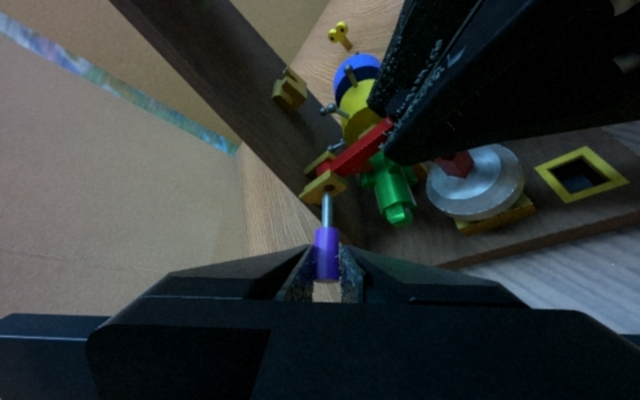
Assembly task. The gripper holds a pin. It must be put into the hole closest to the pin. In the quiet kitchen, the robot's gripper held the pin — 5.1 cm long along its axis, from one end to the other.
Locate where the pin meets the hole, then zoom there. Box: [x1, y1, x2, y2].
[260, 160, 360, 260]
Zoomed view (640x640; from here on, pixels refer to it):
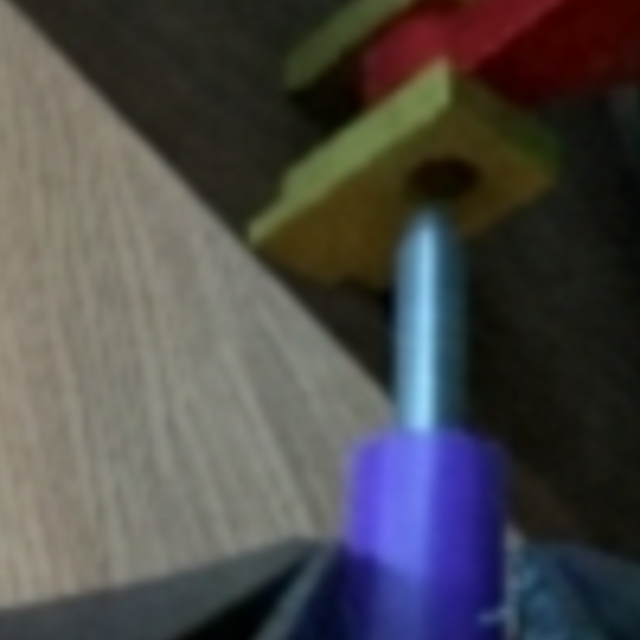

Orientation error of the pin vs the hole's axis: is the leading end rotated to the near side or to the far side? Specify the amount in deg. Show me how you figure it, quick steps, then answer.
Leading end at x=432, y=215
30 mm back along its center line: x=427, y=515
If it were straight, that would be at x=453, y=500
The difference has a component of 15.6 px to the far side
At about 5.28 px/mm, that's 15.6 / 5.28 = 3.0 mm
Its tail end leans asin(3.0 / 30) = 6° that way, so its leading end points to the near side
Final answer: 6 deg to the near side

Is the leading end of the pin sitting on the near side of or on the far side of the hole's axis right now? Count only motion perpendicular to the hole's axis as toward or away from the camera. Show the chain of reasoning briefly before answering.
Leading end at x=432, y=215, hole at x=445, y=185
Gap along the axis ≈ 1.8 mm
Pushed straight in, it lands at x=431, y=200
Its miss has a component of 14.3 px to the far side
Scale that way ≈ 6.55 px/mm
Offset = 14.3 / 6.55 = 2.2 mm
Final answer: far side

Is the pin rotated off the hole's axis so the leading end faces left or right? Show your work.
Leading end at x=432, y=215
30 mm back along its center line: x=427, y=515
If it were straight, that would be at x=453, y=500
The difference has a component of 27.7 px left
At about 11.95 px/mm, that's 27.7 / 11.95 = 2.3 mm
Its tail end leans asin(2.3 / 30) = 4° that way, so its leading end points right
Final answer: right
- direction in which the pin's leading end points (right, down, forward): [0.03, -0.86, 0.51]
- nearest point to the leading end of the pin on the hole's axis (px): x=446, y=200
